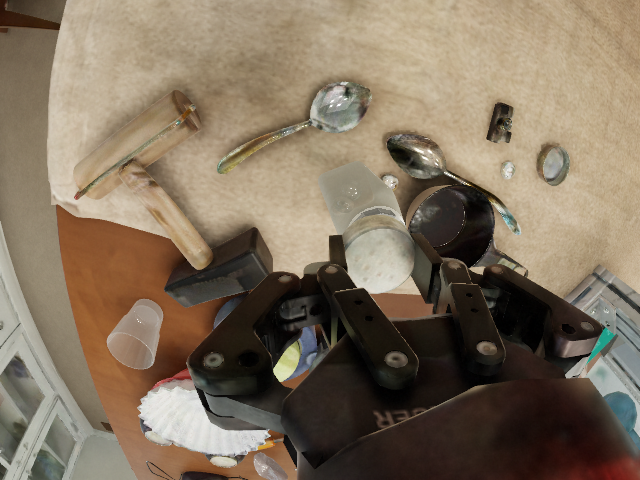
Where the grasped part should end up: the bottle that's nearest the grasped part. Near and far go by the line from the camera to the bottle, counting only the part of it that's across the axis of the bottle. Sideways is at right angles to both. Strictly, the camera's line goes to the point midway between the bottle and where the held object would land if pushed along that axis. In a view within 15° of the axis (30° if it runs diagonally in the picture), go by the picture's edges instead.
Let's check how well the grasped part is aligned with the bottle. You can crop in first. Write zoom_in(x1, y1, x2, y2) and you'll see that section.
zoom_in(290, 150, 450, 310)
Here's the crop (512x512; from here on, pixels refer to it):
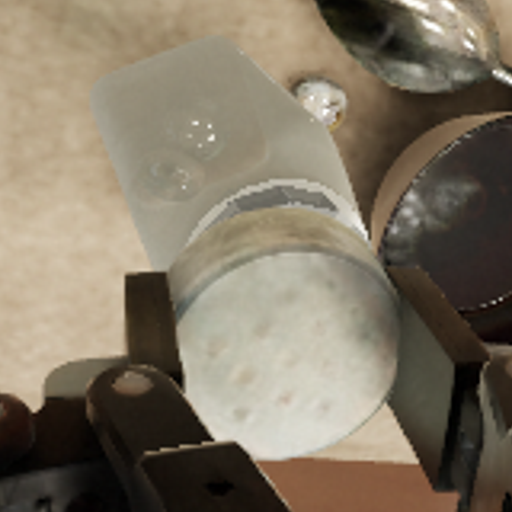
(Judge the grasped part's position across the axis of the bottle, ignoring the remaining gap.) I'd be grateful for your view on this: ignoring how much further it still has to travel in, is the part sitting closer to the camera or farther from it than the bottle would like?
closer
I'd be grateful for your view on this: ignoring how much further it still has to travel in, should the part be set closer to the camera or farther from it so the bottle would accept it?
farther
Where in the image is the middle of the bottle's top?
(288, 292)
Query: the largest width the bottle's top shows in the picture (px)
190 px
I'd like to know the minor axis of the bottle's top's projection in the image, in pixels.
163 px
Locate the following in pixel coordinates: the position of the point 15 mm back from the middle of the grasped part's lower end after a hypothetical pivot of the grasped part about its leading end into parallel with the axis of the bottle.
(293, 356)
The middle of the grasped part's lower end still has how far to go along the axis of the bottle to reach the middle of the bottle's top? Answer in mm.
11 mm
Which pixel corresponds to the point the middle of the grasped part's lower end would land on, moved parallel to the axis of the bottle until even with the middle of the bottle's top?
(255, 285)
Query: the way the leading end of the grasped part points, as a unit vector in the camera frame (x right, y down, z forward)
[-0.02, -0.48, 0.88]
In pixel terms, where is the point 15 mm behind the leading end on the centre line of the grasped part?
(286, 359)
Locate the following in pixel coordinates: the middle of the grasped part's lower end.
(270, 312)
